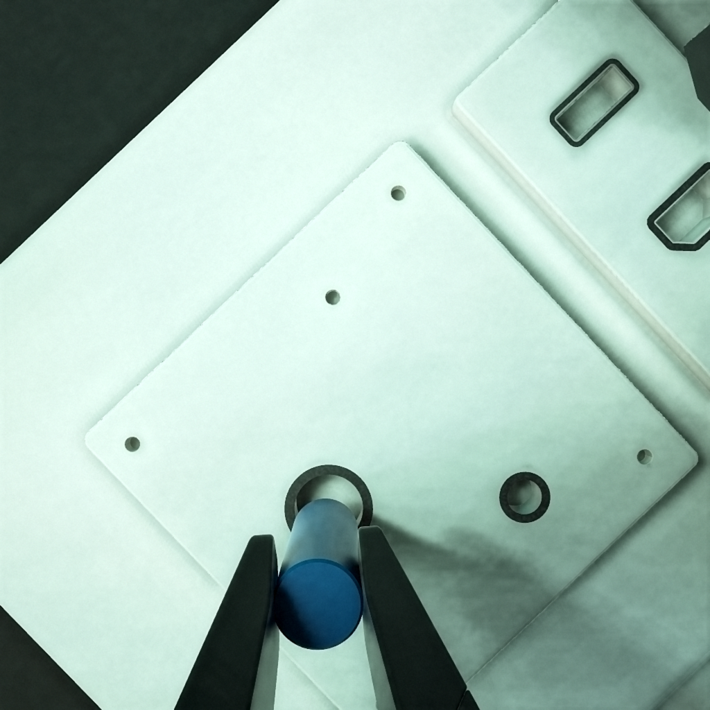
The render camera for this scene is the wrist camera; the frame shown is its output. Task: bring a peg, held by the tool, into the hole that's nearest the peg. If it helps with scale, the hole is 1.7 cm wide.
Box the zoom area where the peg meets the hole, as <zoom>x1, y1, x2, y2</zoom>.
<zoom>170, 400, 400, 630</zoom>
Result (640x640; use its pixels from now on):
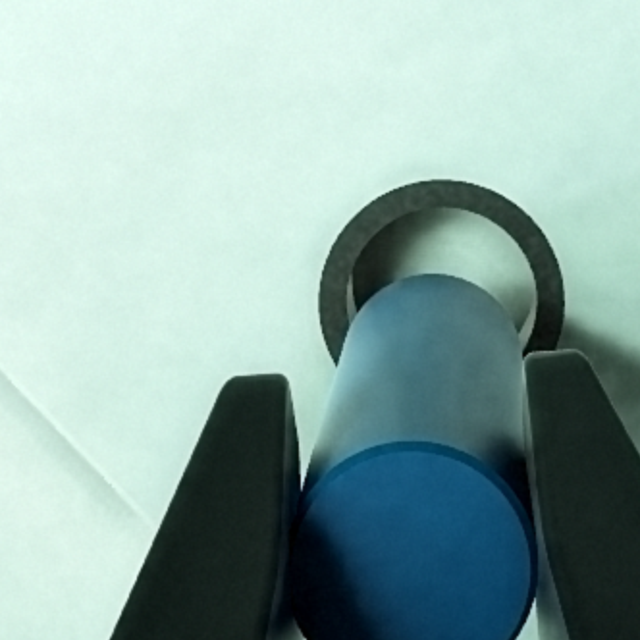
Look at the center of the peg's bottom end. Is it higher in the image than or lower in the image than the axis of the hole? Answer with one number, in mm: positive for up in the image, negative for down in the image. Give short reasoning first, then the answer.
Leading end at (432,362), hole at (441,302)
Gap along the axis ≈ 4.9 mm
Pushed straight in, it lands at (434,347)
Its miss has a component of 45.3 px down in the image
Scale that way ≈ 11.11 px/mm
Offset = 45.3 / 11.11 = 4.1 mm
So: -4.1
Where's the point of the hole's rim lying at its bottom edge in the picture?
(441,398)
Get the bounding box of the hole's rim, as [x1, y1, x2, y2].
[346, 207, 535, 397]
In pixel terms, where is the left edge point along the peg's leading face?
(342,362)
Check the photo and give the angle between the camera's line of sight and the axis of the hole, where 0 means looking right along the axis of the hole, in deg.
14
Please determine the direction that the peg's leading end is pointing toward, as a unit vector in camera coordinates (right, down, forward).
[-0.02, -0.01, 1.00]
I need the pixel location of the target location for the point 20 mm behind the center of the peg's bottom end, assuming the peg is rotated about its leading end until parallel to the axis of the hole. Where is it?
(425,433)
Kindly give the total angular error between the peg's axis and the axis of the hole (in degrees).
1
